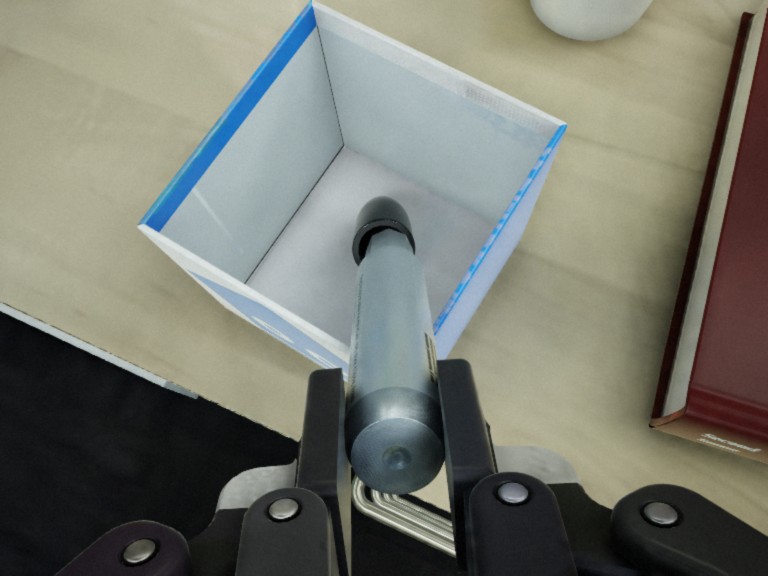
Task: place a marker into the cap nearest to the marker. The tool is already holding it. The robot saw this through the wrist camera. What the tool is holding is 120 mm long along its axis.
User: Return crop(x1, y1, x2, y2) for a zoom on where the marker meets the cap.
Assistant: crop(340, 200, 460, 320)
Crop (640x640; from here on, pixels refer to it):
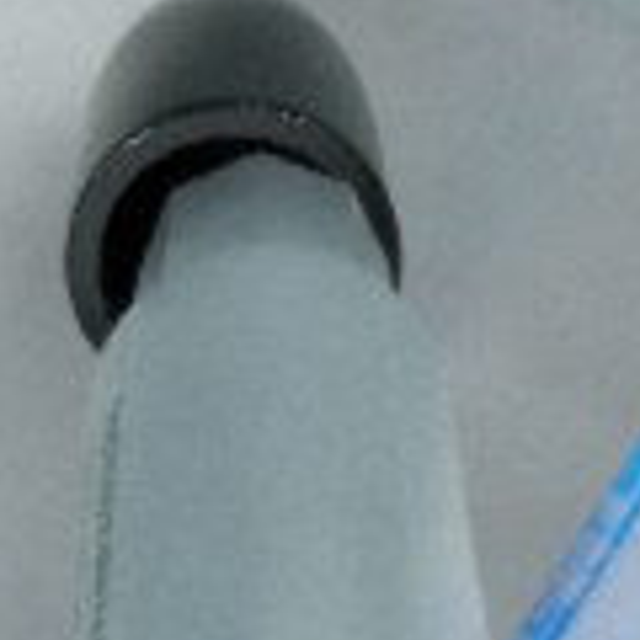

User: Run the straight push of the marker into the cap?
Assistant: Not yet. Shift the marker 2 mm left. Then slide it straight in.

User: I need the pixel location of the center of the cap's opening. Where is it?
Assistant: (234,266)

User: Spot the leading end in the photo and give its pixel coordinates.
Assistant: (263,272)

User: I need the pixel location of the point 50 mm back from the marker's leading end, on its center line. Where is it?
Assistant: (271,587)

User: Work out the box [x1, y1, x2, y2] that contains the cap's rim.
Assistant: [98, 135, 369, 392]

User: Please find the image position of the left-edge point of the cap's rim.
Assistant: (97,273)

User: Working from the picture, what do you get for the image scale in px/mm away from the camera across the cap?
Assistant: 14.6

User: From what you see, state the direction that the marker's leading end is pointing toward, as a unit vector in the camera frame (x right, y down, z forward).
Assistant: [0.00, -0.38, 0.92]

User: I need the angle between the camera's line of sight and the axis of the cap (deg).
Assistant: 18 deg

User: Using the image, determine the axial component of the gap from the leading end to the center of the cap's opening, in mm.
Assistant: 1 mm

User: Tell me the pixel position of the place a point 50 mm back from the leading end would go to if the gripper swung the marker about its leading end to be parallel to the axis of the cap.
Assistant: (281,573)

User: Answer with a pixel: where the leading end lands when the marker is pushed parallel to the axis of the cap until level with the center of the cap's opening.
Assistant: (263,269)
